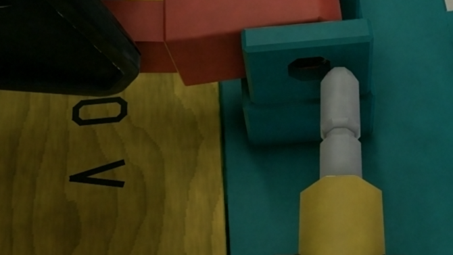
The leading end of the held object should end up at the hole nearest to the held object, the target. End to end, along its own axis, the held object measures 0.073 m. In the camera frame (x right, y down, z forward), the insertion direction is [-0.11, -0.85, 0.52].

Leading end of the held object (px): (339, 74)
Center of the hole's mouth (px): (310, 73)
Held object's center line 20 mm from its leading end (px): (340, 143)
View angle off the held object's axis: 43.3 degrees
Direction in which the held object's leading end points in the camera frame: [-0.03, -0.72, 0.69]
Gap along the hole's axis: 4 mm
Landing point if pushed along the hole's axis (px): (338, 60)
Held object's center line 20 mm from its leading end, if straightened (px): (349, 155)
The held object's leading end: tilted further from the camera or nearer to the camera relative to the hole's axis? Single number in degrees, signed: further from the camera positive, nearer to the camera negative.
12.8
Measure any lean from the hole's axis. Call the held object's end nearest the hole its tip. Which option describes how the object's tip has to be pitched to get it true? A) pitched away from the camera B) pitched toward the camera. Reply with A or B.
B
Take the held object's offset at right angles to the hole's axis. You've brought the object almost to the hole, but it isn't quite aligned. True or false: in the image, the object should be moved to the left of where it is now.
True
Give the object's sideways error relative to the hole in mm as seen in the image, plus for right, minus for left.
+6 mm
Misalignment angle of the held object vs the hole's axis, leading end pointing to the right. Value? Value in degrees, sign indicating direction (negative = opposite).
4.5
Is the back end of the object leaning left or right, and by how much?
Left, 4.5°
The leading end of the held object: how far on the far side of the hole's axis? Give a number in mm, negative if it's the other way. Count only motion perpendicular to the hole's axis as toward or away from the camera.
-4
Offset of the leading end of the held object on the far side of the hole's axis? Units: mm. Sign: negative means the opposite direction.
-4
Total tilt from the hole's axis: 13.6 degrees
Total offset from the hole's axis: 7 mm
